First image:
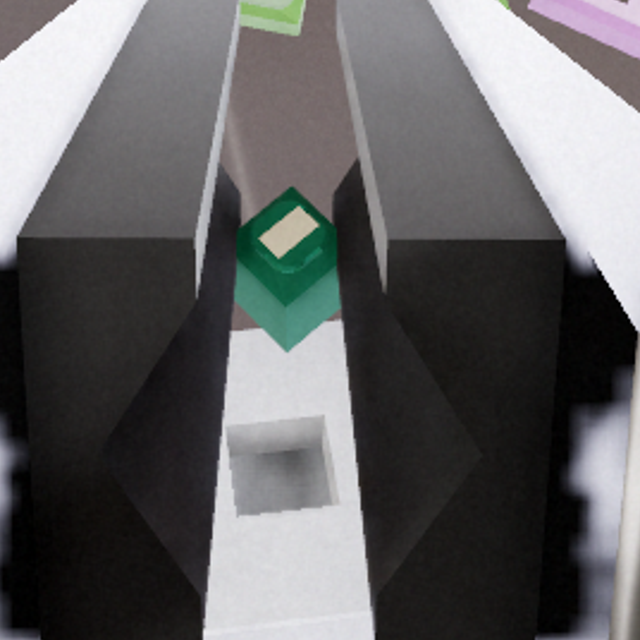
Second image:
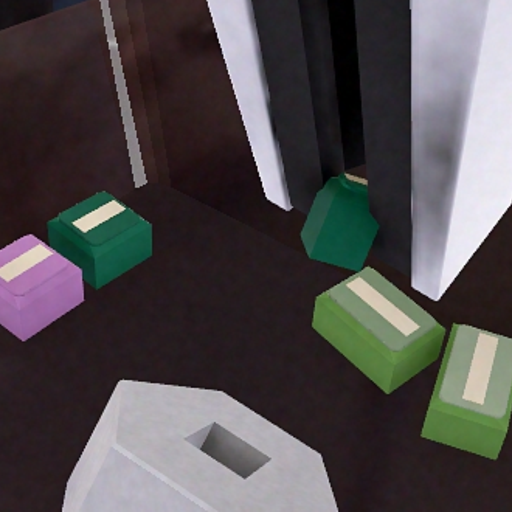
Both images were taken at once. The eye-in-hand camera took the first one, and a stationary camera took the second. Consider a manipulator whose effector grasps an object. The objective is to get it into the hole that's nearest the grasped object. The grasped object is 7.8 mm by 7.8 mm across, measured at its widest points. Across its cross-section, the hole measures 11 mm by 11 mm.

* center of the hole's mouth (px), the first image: (281, 464)
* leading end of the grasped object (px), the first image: (289, 294)
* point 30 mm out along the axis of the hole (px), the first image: (285, 305)
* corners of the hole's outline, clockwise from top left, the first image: (224, 425), (324, 414), (340, 504), (236, 516)
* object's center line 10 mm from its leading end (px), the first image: (289, 242)
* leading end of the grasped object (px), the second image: (329, 253)
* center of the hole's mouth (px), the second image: (228, 449)
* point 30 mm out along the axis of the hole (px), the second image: (319, 276)
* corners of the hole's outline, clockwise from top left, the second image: (183, 438), (214, 421), (272, 459), (244, 479)
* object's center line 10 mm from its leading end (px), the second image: (355, 191)
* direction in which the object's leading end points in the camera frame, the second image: [-0.38, 0.89, 0.27]
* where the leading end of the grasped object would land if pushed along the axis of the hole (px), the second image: (224, 452)
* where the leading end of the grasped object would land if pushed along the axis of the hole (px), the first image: (284, 479)
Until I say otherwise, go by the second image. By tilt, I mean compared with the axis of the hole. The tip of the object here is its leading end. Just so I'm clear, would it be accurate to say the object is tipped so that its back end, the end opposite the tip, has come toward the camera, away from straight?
Yes
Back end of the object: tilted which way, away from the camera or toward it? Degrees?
Toward the camera, 8.7°
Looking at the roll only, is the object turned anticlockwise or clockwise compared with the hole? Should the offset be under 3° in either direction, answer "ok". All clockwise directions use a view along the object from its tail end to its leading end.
anticlockwise
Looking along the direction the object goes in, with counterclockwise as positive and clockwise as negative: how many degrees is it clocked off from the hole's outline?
34.6°
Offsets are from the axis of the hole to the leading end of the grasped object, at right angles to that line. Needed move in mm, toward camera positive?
-1.7 mm
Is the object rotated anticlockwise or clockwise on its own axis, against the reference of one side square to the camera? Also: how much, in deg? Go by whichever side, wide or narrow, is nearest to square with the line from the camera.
19.5° anticlockwise
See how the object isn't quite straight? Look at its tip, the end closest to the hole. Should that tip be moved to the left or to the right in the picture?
Left
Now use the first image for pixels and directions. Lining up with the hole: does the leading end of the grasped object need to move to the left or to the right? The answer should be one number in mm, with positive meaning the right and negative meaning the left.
-0.3
